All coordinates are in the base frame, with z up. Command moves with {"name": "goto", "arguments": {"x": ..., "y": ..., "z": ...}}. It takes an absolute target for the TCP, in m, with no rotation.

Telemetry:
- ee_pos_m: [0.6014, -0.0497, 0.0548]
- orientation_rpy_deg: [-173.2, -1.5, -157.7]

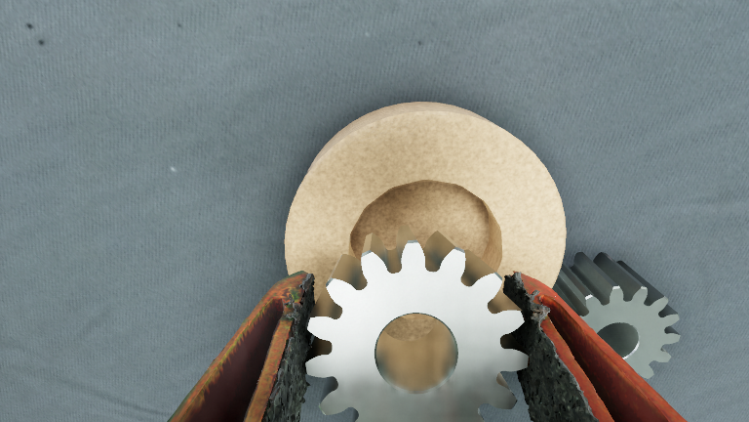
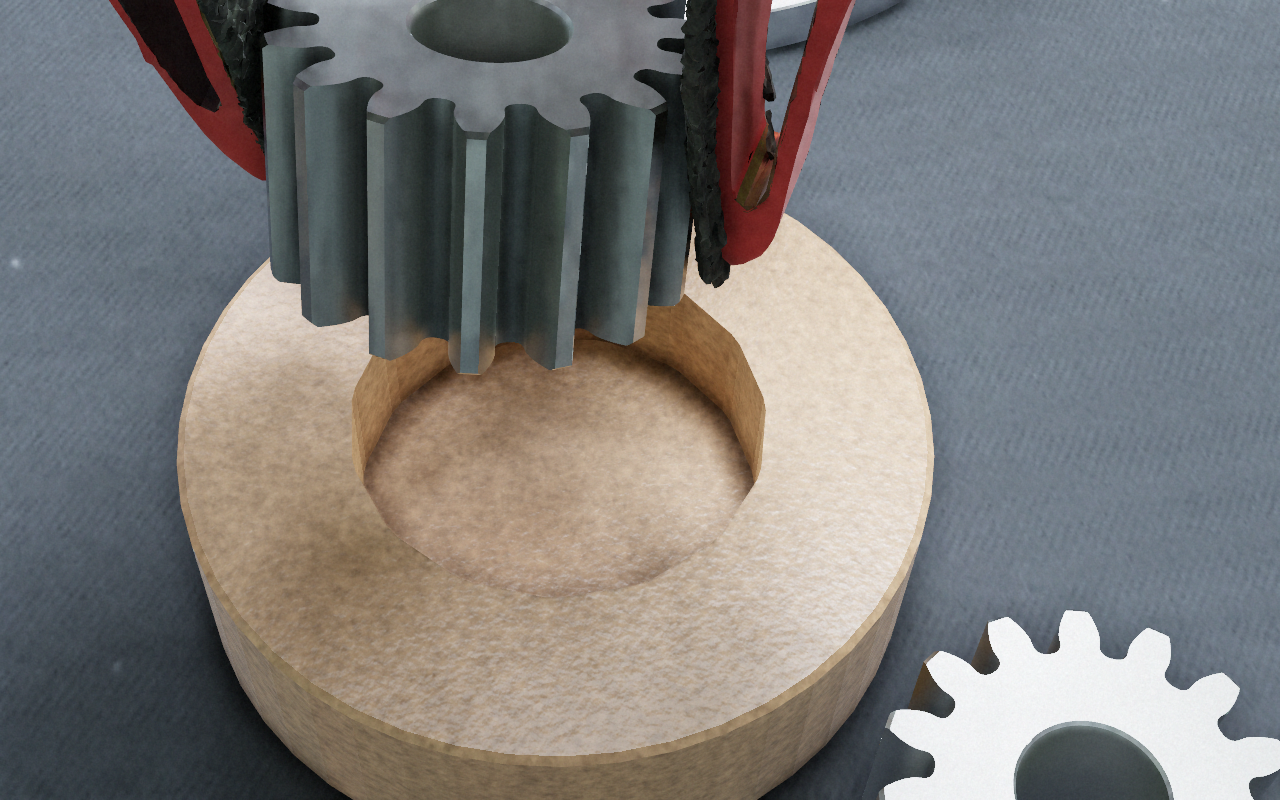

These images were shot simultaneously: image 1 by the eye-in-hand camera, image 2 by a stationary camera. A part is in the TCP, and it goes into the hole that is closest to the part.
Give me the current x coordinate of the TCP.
0.6014 m
